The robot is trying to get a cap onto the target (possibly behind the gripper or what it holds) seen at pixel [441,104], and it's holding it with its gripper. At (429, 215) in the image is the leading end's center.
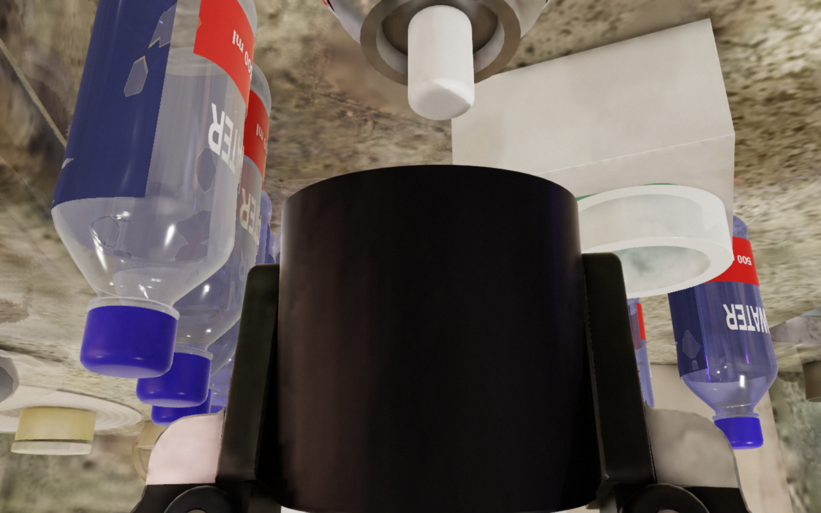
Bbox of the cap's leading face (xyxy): [281, 163, 576, 249]
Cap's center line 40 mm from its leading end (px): (433, 450)
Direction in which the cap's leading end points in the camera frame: [-0.01, -0.97, 0.23]
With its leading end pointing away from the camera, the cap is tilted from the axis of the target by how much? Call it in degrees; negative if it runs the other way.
-9
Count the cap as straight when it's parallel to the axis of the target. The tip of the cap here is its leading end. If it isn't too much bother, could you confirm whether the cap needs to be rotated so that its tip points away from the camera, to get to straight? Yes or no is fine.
Yes
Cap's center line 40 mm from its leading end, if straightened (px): (432, 449)
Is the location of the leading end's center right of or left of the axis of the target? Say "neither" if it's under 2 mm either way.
Left
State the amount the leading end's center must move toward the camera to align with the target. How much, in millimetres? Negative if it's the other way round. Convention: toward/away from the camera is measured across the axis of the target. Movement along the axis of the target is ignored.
+6
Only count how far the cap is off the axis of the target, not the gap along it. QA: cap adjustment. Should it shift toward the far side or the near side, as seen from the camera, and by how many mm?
Near side, 6 mm
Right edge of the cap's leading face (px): (574, 212)
